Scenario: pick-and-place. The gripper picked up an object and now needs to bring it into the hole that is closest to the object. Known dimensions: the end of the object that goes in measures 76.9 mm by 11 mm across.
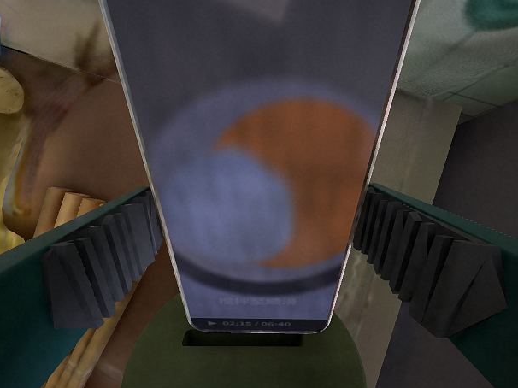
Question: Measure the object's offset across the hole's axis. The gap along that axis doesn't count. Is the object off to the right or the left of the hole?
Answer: It's off to the right.
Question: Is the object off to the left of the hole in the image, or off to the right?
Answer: It's off to the right.
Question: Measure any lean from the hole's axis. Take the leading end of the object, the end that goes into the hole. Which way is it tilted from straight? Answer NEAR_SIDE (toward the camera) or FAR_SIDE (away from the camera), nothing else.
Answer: FAR_SIDE
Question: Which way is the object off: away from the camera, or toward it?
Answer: toward
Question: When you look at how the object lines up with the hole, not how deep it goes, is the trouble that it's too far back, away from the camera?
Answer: No
